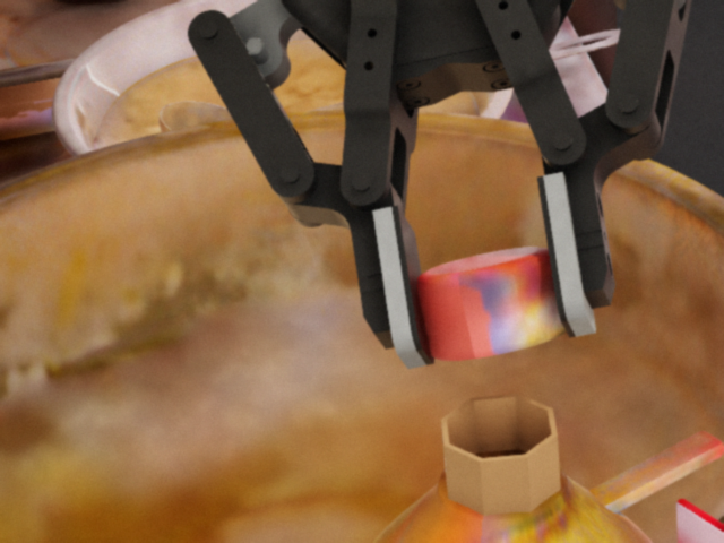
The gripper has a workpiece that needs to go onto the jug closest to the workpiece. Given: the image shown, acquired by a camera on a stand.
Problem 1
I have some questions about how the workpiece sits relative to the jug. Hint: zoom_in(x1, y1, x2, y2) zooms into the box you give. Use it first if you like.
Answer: zoom_in(360, 240, 640, 520)
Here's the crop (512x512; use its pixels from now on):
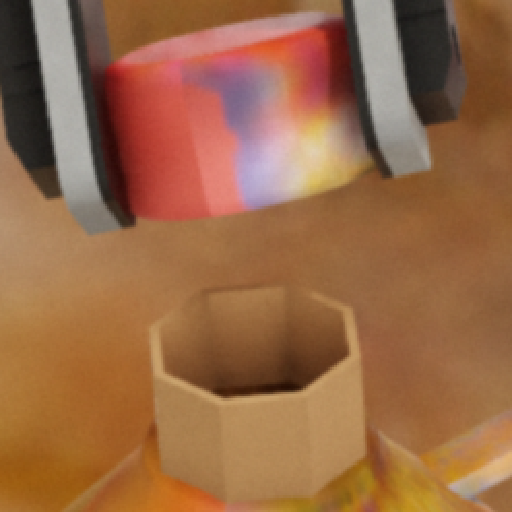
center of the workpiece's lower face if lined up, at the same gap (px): (250, 287)
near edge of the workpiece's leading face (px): (250, 211)
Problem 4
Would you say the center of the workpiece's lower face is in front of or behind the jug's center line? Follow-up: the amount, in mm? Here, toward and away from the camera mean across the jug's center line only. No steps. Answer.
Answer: behind, 23.9 mm
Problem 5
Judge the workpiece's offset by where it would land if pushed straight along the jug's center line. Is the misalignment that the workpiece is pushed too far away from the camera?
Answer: Yes
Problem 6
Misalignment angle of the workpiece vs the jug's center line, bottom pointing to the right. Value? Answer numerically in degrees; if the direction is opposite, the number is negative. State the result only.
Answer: 8.7
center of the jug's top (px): (253, 340)
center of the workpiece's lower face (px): (257, 190)
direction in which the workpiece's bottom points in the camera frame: [0.22, 0.97, 0.11]
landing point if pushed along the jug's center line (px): (260, 243)
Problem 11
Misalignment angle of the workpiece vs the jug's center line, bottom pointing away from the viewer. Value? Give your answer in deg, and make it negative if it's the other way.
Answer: -24.7
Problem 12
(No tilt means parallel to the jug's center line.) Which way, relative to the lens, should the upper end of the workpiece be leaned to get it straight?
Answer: Toward the lens
